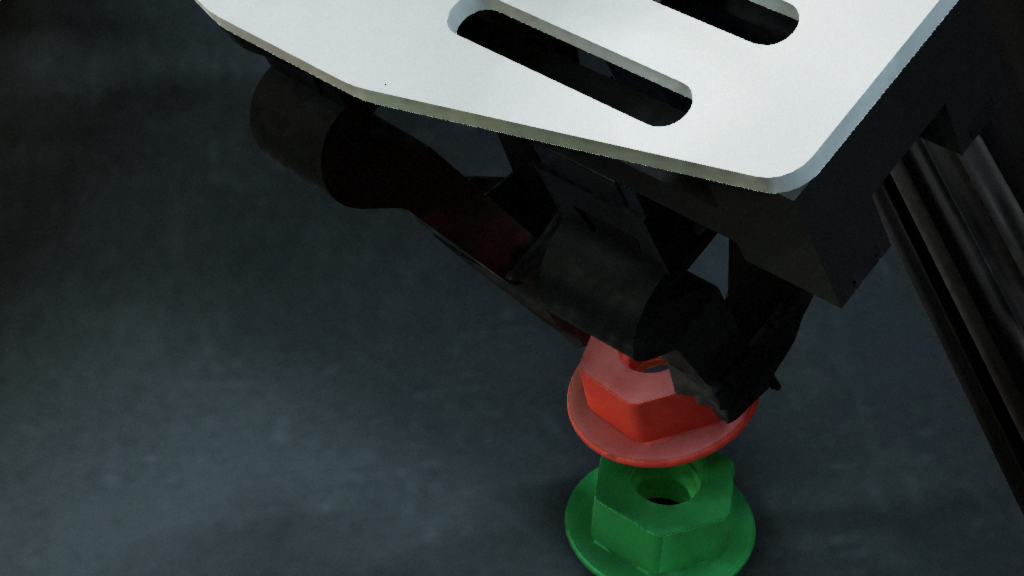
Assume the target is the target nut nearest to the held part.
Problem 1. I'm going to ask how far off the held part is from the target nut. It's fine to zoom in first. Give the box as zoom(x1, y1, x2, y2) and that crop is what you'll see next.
zoom(540, 256, 860, 576)
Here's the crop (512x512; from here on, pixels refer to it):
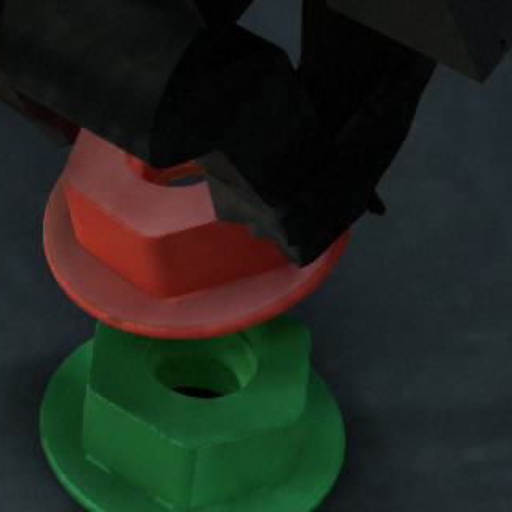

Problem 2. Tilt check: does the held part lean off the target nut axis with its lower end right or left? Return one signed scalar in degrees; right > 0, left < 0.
12.5

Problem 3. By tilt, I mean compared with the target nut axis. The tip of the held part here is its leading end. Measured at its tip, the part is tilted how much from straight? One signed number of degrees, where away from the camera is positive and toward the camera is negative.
+5.4°

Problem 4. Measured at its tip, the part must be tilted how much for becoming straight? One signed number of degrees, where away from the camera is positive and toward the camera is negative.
-5.4°

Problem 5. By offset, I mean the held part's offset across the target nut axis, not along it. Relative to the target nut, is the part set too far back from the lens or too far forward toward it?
Too far back from the lens, 9.9 mm.

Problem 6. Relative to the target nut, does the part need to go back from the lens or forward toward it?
Forward toward the lens, 9.9 mm.
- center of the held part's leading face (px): (198, 222)
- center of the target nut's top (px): (202, 356)
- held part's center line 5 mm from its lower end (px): (192, 192)
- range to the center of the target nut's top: 36.3 cm
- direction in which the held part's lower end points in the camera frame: [0.19, 0.70, 0.69]
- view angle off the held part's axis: 42.5°
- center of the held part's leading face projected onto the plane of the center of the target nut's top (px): (190, 290)
